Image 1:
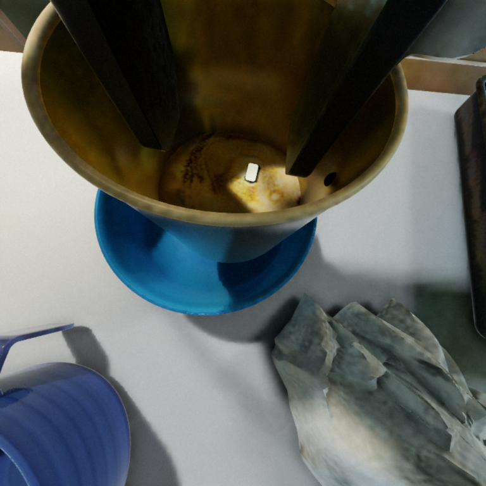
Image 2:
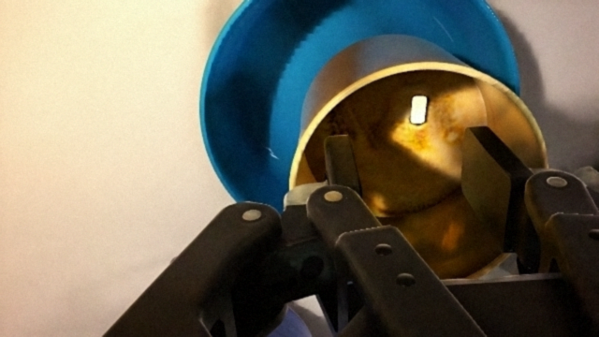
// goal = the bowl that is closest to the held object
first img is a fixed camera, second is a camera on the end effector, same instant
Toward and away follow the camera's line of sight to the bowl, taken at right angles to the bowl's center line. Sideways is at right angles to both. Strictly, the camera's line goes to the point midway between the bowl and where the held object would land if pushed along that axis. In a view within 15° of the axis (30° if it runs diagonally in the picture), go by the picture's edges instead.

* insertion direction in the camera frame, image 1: [-0.07, 0.23, 0.97]
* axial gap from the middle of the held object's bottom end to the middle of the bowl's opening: 0.002 m
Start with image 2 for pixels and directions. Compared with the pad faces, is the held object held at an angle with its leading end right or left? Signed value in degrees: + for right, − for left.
1
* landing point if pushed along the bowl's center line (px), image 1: (231, 203)
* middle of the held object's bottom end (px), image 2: (388, 123)
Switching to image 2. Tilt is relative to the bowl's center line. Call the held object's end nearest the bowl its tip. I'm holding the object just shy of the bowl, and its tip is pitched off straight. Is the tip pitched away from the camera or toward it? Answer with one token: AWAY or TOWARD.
AWAY
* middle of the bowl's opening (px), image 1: (212, 197)
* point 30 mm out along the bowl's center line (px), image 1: (202, 155)
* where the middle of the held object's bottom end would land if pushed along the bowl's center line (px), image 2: (387, 121)
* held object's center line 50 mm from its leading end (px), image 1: (232, 87)
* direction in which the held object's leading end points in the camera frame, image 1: [-0.08, 0.26, 0.96]
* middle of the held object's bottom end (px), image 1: (231, 201)
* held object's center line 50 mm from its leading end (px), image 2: (414, 184)
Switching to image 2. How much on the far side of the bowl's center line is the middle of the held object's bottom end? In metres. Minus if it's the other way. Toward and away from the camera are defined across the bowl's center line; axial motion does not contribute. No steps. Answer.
0.004
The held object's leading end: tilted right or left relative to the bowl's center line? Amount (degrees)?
left, 1°
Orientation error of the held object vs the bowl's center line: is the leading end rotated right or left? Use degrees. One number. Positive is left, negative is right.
1
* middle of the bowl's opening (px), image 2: (358, 120)
